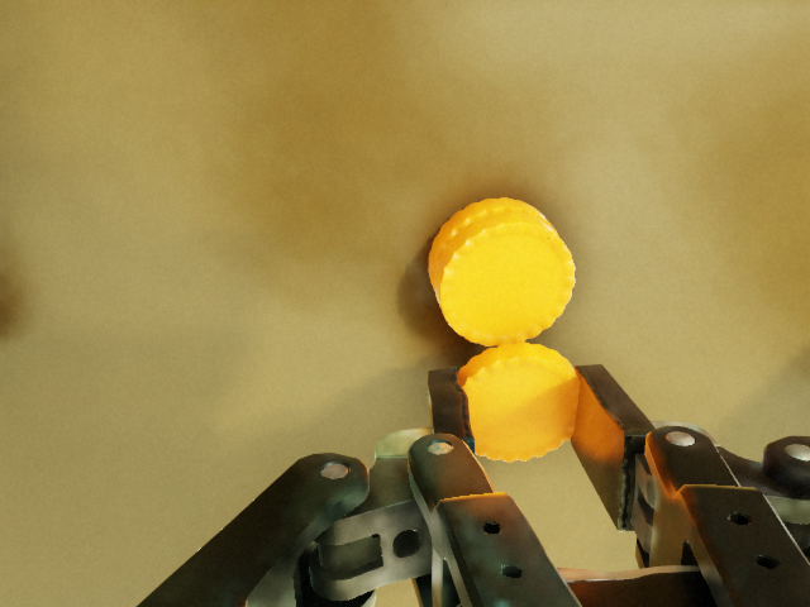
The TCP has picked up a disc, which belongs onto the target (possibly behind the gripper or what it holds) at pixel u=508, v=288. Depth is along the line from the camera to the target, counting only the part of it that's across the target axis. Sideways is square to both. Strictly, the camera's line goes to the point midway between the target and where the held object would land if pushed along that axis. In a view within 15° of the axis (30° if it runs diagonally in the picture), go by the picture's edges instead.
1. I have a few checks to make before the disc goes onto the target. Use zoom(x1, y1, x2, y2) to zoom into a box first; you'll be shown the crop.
zoom(280, 150, 700, 570)
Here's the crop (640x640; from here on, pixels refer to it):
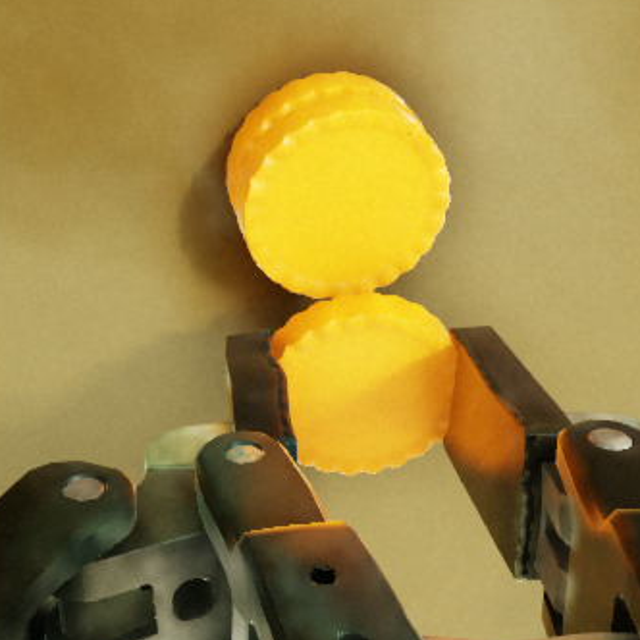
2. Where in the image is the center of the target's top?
(348, 210)
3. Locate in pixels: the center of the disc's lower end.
(356, 373)
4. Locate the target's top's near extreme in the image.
(303, 125)
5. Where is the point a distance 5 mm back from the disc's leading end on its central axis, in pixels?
(361, 393)
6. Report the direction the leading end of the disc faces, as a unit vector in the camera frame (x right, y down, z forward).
[-0.03, -0.51, 0.86]
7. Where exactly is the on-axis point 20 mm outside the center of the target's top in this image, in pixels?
(391, 278)
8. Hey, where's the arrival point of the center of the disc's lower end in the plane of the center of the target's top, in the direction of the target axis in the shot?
(351, 363)
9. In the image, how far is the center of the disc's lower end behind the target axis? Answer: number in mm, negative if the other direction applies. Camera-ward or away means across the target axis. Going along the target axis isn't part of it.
26.3
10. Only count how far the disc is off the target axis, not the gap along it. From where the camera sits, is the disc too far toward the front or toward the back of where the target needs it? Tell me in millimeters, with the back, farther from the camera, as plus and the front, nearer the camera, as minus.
+26.3 mm
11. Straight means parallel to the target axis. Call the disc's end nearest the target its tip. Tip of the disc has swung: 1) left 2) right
2
